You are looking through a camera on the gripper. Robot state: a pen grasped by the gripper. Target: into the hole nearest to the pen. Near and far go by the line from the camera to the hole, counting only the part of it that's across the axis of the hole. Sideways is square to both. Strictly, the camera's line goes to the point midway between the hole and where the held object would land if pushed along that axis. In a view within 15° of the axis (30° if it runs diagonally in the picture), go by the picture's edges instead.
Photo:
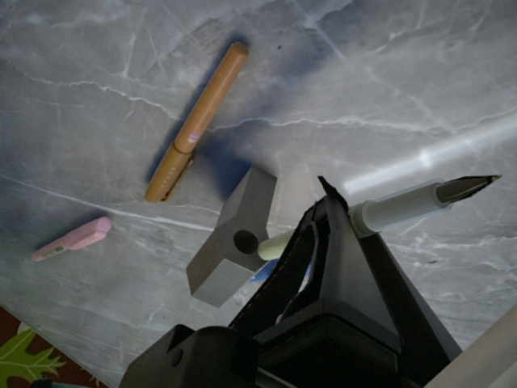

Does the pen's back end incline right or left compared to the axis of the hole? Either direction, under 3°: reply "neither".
right
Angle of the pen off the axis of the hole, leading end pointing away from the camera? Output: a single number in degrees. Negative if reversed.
15
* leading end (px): (264, 251)
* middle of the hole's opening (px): (246, 241)
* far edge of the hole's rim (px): (253, 234)
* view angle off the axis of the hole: 40°
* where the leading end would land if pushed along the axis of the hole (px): (260, 255)
